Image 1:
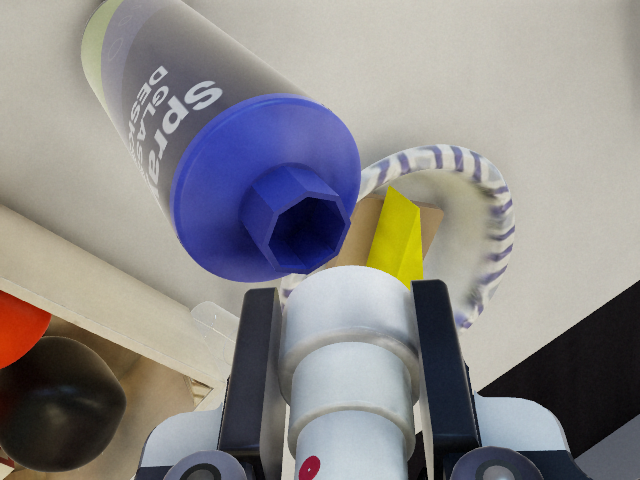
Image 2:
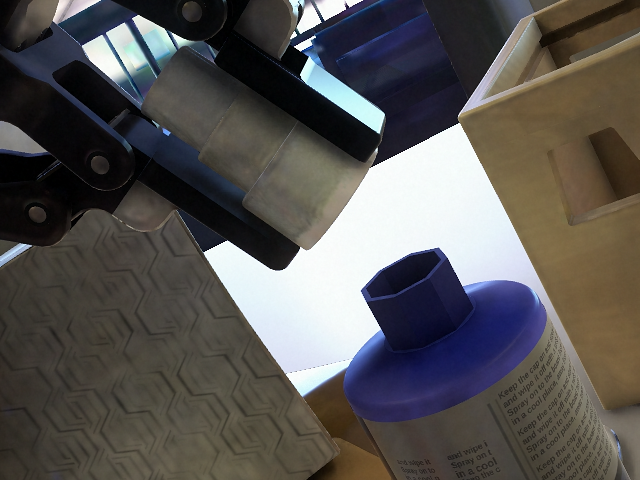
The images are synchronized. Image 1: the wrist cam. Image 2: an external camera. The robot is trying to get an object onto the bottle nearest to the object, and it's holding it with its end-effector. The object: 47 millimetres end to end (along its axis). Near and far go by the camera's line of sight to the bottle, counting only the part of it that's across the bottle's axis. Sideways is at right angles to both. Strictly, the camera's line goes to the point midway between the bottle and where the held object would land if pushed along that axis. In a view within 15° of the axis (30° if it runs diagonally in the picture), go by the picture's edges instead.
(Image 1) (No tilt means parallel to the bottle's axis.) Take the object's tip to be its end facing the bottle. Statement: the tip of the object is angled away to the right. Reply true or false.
true
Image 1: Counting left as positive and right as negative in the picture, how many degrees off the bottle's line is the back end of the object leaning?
25°
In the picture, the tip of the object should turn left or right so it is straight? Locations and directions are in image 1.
left
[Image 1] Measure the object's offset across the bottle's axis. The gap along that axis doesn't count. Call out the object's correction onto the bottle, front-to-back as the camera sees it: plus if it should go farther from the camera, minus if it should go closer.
-4.4 mm
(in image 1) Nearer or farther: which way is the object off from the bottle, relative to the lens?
Farther
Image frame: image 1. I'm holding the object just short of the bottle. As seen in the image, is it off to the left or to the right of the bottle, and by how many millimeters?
To the left, 5.0 mm
